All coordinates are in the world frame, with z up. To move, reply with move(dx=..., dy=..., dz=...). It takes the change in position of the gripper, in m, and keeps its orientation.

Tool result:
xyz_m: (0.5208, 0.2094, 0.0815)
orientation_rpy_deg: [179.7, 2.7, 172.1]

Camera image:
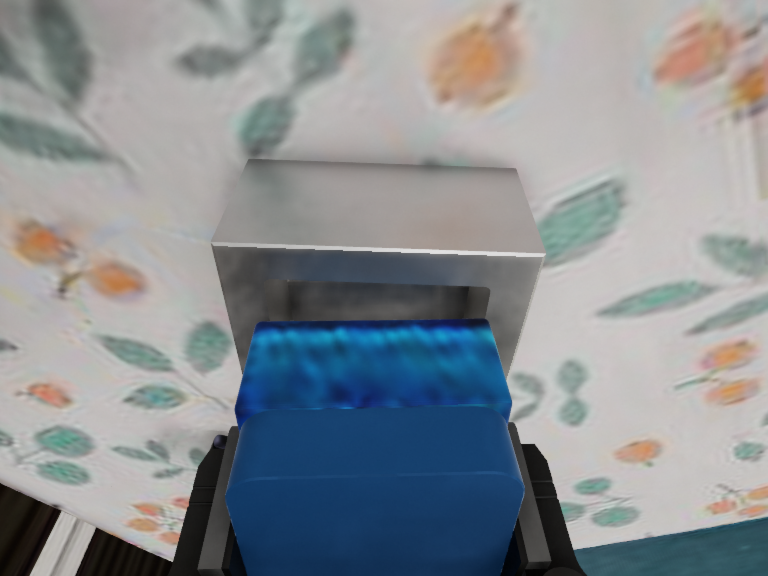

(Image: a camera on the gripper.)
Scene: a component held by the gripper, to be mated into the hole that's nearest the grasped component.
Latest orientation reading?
[179.7, 2.7, 172.1]
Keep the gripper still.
move(dx=0.0000, dy=0.0000, dz=0.0000)
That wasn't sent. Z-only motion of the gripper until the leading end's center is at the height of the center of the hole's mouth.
move(dx=0.0000, dy=0.0000, dz=-0.0147)
